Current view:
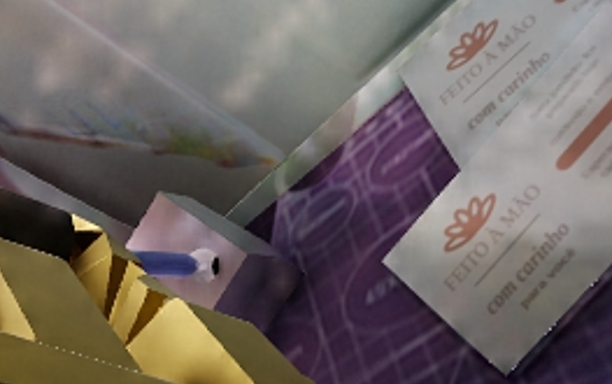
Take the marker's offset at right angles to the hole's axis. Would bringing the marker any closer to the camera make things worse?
Yes
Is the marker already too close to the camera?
Yes
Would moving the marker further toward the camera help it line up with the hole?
No
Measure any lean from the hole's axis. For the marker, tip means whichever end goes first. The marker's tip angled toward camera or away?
toward
